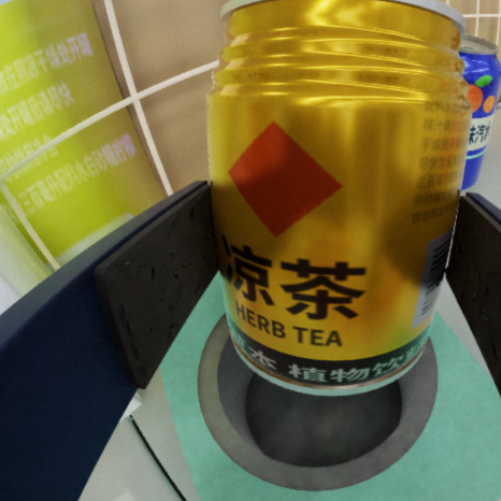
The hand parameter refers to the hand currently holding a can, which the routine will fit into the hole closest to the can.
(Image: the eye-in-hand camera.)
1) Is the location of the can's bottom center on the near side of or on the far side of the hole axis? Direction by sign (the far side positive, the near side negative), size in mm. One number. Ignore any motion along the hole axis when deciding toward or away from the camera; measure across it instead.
10

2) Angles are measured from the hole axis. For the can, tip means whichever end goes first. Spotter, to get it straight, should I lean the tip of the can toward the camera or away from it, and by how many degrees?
Away from the camera, 19°

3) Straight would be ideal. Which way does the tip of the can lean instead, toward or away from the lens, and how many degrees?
Toward the lens, 19°

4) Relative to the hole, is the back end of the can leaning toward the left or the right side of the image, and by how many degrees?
Toward the right side, 8 degrees

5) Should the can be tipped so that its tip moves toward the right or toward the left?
Its tip should move toward the right.
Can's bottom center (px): (329, 319)
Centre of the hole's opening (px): (314, 366)
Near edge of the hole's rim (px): (330, 466)
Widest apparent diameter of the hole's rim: 199 px
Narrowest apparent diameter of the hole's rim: 181 px
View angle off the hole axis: 24 degrees
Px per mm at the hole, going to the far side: 2.6
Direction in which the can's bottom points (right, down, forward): [-0.04, 0.87, 0.49]
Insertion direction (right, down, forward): [0.04, 0.65, 0.76]
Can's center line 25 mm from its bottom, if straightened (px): (324, 271)
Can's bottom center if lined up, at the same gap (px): (310, 350)
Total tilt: 21 degrees
